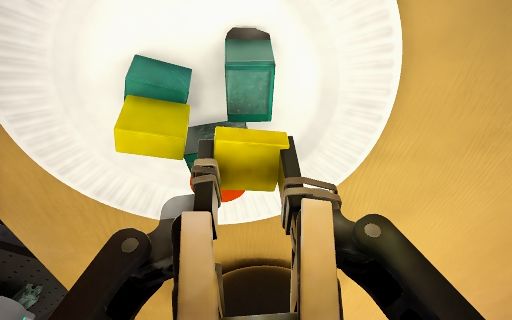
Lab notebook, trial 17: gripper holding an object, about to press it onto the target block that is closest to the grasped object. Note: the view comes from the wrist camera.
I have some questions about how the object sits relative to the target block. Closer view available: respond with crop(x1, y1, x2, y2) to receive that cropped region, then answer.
crop(160, 60, 320, 220)
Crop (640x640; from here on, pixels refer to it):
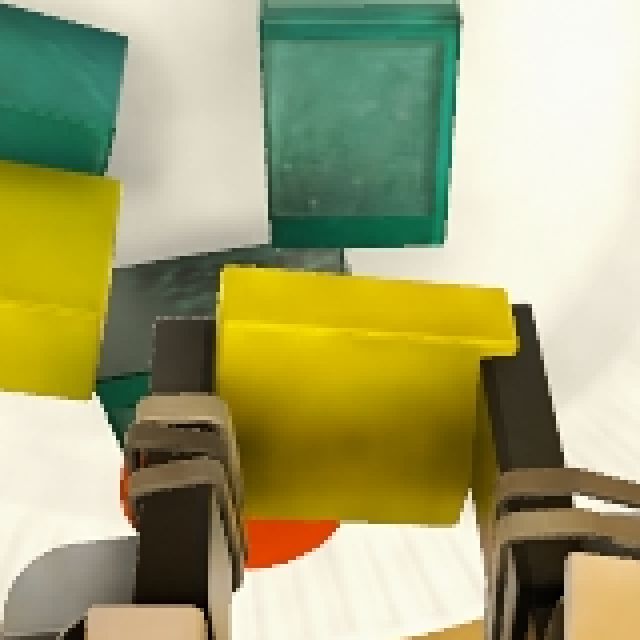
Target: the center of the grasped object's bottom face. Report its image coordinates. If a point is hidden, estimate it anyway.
(346, 375)
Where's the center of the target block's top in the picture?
(360, 144)
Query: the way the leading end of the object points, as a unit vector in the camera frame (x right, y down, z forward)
[-0.08, -0.72, 0.69]
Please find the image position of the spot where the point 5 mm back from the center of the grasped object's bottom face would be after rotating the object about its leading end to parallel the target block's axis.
(348, 407)
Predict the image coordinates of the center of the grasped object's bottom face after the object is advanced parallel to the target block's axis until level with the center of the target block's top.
(336, 208)
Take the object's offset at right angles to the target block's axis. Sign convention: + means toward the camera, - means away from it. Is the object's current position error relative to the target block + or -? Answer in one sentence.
The error is -.
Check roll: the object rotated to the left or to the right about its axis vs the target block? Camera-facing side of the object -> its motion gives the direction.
Right
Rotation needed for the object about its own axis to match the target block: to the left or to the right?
Left
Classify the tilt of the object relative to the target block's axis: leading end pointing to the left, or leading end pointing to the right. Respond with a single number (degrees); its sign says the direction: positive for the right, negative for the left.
-1
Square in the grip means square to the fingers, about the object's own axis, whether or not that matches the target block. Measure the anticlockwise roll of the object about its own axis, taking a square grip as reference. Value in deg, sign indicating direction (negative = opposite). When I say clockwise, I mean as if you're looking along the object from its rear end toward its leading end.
-10
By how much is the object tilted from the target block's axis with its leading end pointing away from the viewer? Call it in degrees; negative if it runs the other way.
-1
